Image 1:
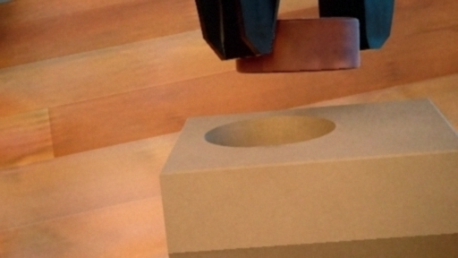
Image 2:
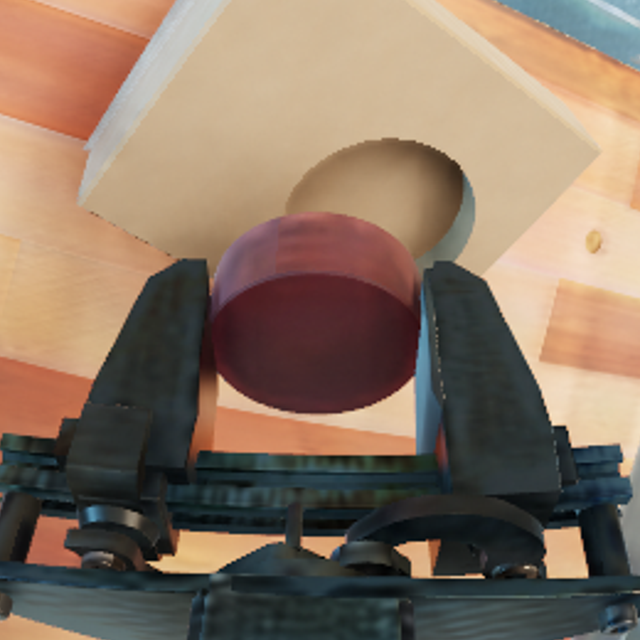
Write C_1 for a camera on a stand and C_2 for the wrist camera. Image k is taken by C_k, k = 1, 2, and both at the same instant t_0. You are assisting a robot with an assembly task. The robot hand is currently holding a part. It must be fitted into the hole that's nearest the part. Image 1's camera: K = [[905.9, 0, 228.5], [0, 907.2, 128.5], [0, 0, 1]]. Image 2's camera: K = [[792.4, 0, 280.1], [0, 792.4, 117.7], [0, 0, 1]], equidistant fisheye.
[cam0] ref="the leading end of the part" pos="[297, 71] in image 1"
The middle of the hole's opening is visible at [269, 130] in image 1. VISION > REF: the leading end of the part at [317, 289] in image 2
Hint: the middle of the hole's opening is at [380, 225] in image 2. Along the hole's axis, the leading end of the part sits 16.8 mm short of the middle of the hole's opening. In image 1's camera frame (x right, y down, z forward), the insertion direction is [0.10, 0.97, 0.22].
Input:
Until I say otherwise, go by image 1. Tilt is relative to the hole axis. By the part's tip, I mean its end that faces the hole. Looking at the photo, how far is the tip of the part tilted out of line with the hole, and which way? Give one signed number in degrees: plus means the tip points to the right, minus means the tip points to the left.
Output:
-3°

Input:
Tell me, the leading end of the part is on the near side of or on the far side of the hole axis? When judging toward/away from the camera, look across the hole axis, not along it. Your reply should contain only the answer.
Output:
Far side

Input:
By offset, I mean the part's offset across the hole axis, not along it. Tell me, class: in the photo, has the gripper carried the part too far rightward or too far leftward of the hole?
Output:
It has carried it too far rightward.

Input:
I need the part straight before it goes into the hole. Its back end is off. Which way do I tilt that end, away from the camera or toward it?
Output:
Toward the camera.

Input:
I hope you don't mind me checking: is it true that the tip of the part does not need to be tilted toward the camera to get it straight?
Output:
Yes
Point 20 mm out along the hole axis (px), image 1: [264, 69]
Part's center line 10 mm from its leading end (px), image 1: [296, 40]
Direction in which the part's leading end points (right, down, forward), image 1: [0.04, 1.00, 0.08]
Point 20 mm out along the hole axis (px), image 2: [397, 284]
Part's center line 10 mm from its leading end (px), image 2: [316, 326]
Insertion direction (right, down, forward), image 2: [-0.07, -0.46, 0.88]
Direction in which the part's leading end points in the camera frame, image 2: [0.05, -0.53, 0.84]
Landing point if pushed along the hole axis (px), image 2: [309, 239]
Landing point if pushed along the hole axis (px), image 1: [301, 120]

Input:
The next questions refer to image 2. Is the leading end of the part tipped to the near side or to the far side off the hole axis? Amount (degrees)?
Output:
3° to the near side

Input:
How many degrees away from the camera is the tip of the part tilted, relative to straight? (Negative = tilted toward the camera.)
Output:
-3°
